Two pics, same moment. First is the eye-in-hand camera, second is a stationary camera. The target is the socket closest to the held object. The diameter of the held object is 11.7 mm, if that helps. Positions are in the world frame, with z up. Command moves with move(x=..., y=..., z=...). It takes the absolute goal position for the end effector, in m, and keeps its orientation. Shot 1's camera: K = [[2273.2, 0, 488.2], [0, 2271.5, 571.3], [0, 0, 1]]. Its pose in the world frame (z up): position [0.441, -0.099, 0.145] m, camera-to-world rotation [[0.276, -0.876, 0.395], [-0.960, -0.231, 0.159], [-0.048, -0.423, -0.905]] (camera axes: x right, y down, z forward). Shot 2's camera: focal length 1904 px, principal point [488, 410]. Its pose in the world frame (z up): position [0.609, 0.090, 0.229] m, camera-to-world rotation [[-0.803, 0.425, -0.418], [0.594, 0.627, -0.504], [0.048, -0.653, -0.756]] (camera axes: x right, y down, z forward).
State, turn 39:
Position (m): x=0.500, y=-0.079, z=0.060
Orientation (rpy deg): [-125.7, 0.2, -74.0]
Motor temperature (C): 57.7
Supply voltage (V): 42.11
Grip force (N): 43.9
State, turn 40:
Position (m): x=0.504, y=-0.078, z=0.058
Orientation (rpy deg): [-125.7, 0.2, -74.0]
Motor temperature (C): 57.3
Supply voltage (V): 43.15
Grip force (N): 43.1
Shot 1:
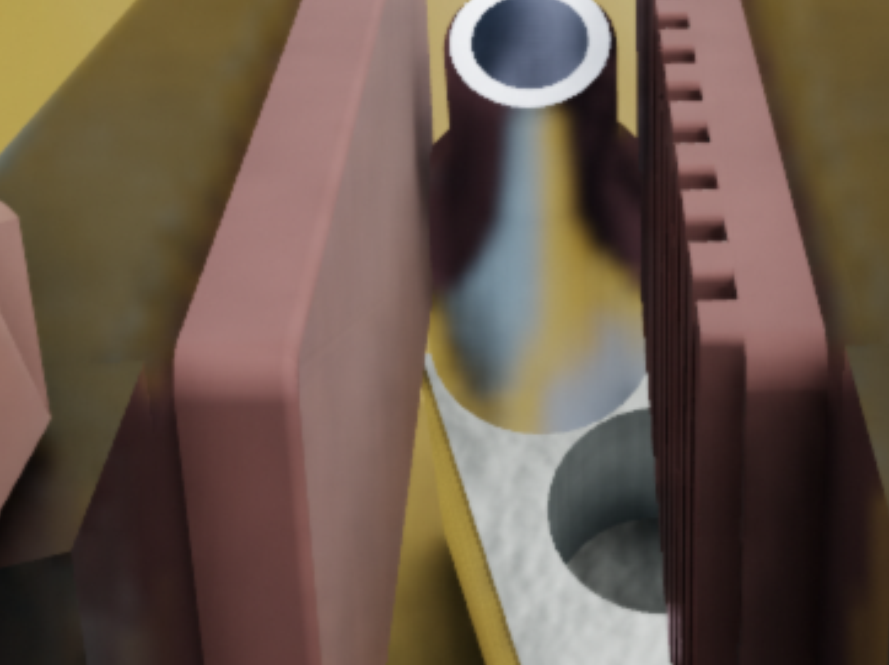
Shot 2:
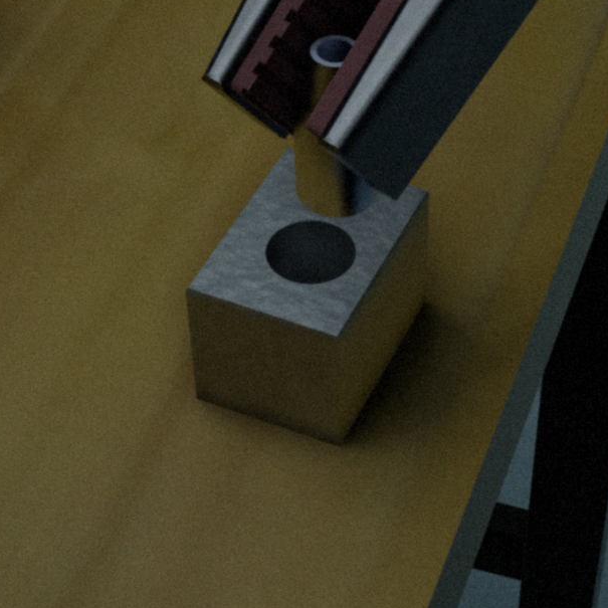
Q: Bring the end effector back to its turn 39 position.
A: move(x=0.500, y=-0.079, z=0.060)
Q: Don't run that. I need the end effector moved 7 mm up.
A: move(x=0.504, y=-0.078, z=0.065)
